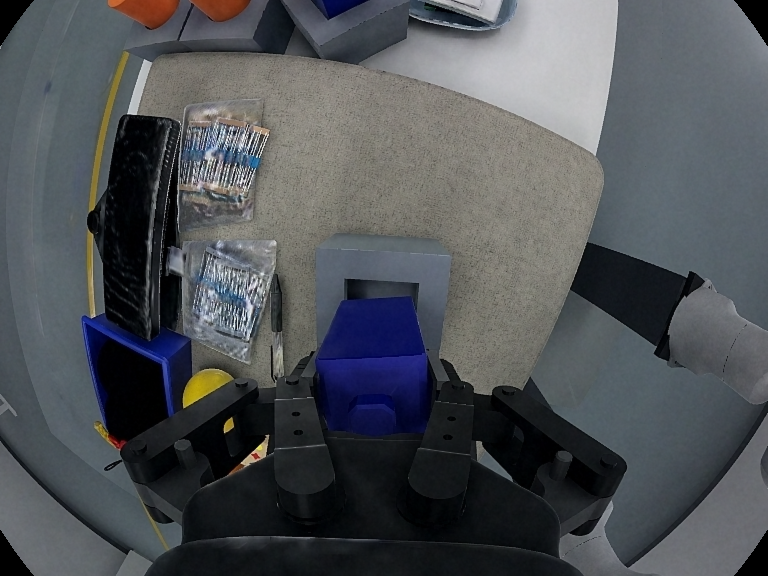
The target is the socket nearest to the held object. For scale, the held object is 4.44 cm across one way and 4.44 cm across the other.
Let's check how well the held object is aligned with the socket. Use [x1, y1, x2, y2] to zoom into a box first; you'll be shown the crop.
[200, 210, 490, 500]
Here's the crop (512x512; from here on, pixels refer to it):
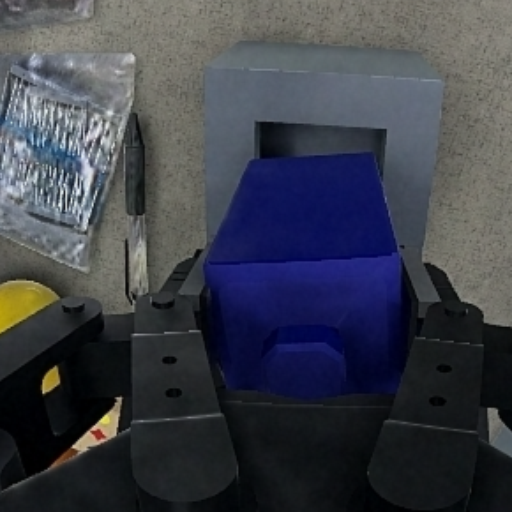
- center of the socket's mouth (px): (317, 186)
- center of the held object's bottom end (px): (315, 213)
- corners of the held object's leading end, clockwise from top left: (248, 158), (374, 150), (378, 263), (261, 269)
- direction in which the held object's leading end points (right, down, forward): [0.01, -0.26, 0.96]
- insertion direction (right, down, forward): [0.02, -0.29, 0.96]
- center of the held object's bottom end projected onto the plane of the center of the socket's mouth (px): (316, 197)
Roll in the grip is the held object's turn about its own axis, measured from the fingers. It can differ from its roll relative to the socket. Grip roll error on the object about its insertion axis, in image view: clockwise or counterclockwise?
counterclockwise
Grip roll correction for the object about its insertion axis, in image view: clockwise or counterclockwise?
clockwise
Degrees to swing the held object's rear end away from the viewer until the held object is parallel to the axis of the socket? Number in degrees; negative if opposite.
2
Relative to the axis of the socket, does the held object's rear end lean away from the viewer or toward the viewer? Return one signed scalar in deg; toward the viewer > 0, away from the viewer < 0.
2
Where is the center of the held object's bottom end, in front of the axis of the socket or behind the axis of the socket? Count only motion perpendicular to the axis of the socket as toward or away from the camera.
behind
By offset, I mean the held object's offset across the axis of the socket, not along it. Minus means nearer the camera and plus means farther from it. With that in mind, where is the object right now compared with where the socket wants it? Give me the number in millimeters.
+4.8 mm
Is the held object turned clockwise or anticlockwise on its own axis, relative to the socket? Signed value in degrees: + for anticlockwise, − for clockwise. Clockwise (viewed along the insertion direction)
7
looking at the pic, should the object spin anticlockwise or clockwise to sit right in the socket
clockwise
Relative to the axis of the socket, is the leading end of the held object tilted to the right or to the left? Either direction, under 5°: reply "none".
none
